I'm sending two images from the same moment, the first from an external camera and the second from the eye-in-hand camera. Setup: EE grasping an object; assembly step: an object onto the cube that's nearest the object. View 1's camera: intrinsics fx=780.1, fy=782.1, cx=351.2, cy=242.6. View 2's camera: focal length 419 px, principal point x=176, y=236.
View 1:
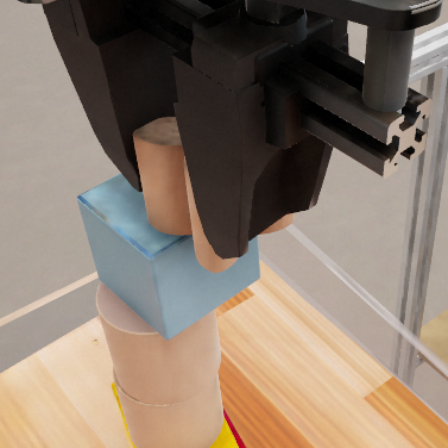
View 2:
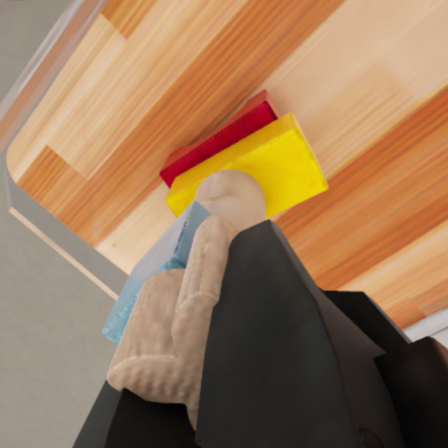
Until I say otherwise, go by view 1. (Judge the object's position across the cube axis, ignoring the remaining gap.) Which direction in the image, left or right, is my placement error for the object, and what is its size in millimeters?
Right, 11.6 mm
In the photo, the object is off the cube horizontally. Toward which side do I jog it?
The left side
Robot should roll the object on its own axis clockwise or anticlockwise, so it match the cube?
clockwise
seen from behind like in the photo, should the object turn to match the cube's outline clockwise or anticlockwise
clockwise
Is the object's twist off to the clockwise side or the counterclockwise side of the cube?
counterclockwise
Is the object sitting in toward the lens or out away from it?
in
